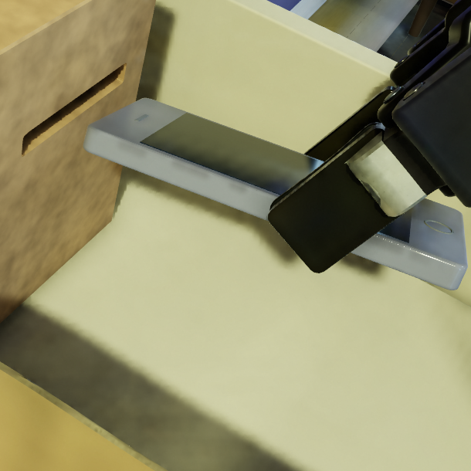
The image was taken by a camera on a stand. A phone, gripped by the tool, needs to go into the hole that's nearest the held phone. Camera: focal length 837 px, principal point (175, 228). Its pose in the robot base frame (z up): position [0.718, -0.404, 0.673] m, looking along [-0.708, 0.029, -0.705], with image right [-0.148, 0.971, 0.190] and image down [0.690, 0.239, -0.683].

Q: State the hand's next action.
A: Tilt the phone's tail end 9° down in the image and 5° toward the camera, pivoting on its leading end. Roll it 22° counterclockwise, as seen from its tail end. Move the phone 2.2 mm down in the image and 1.0 mm toward the camera. Then guide it straight in.

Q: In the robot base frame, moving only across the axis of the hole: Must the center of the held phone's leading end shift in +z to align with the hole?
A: no

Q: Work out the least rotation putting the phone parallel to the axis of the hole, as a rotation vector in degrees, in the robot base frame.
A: [-3, 1, -10]

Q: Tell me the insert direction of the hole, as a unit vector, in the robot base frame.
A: [-0.40, -0.92, 0.00]

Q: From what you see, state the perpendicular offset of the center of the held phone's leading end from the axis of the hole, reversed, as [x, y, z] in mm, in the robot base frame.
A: [2.0, -0.9, -0.9]
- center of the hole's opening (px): (77, 107)
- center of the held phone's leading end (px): (113, 119)
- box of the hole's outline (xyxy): [21, 61, 127, 157]
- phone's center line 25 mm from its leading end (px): (188, 147)
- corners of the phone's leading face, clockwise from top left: (84, 122), (144, 95), (138, 117), (78, 148)
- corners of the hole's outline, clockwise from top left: (23, 135), (127, 61), (123, 82), (21, 157)
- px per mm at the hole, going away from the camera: 1.4
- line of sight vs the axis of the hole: 65°
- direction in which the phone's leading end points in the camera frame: [-0.92, -0.36, 0.18]
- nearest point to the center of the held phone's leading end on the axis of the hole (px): (109, 125)
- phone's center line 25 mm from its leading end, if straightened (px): (181, 158)
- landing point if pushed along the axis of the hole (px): (81, 101)
